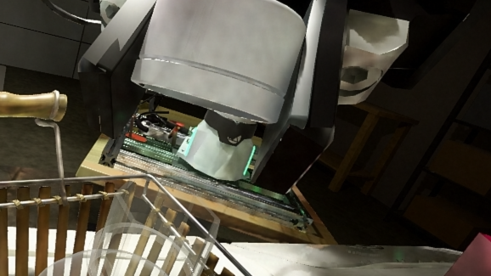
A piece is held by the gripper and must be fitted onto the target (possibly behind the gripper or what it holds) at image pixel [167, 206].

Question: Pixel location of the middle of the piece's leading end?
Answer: (199, 102)
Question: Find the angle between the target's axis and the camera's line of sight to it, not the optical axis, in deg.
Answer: 60°
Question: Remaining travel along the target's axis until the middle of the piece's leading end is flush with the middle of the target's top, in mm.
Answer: 27.2 mm
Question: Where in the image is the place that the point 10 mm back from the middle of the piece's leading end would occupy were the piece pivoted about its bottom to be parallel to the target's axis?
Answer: (216, 56)
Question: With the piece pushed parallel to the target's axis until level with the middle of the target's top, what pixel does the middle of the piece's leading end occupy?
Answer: (160, 209)
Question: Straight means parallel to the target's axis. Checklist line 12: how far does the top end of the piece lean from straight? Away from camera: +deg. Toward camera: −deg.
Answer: 15°
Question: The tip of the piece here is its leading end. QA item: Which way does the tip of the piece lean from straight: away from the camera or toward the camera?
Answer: The tip leans 15° toward the camera.
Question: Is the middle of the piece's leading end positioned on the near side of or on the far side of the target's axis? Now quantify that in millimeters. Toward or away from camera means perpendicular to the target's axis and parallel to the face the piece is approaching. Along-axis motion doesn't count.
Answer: Near side, 2.8 mm
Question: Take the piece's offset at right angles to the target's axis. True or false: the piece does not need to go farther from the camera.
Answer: False
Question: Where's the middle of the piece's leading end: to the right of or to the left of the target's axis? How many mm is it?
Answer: Left, 1.4 mm
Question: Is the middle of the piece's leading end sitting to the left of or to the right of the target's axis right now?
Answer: Left
